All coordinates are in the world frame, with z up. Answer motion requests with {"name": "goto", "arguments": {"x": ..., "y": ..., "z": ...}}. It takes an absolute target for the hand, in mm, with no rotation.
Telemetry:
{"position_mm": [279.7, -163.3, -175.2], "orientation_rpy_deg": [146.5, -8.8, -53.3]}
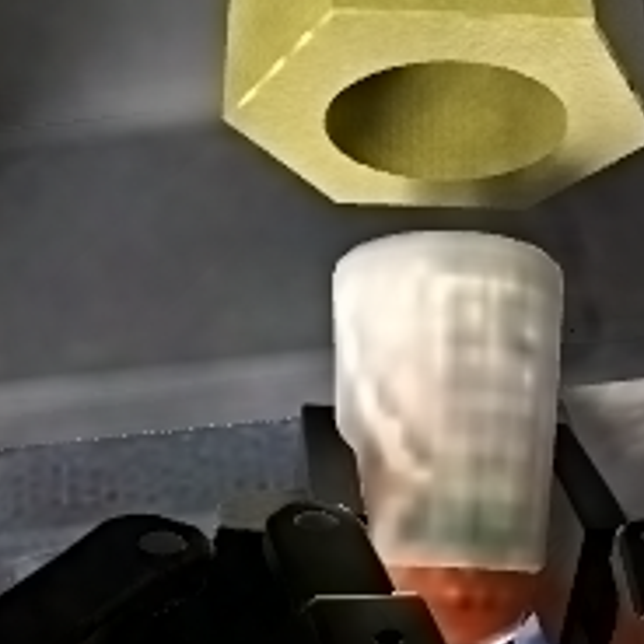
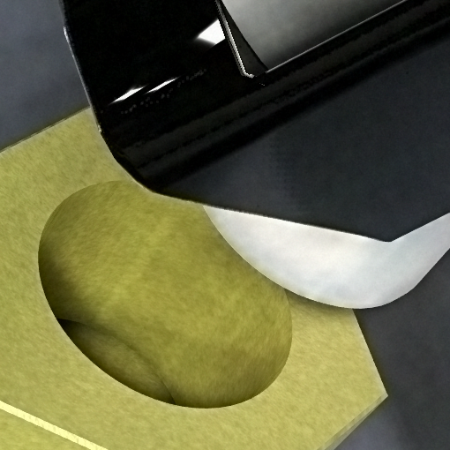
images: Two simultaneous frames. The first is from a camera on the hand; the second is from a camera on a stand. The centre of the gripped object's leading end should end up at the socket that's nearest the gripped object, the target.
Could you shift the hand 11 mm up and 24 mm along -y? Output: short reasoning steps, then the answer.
Now at [279.7, -163.3, -175.2]
Move by [0.0, -24.0, 11.0]
x: 279.7 + 0.0 = 279.7
y: -163.3 - 24.0 = -187.3
z: -175.2 + 11.0 = -164.2
=> {"name": "goto", "arguments": {"x": 279.7, "y": -187.3, "z": -164.2}}
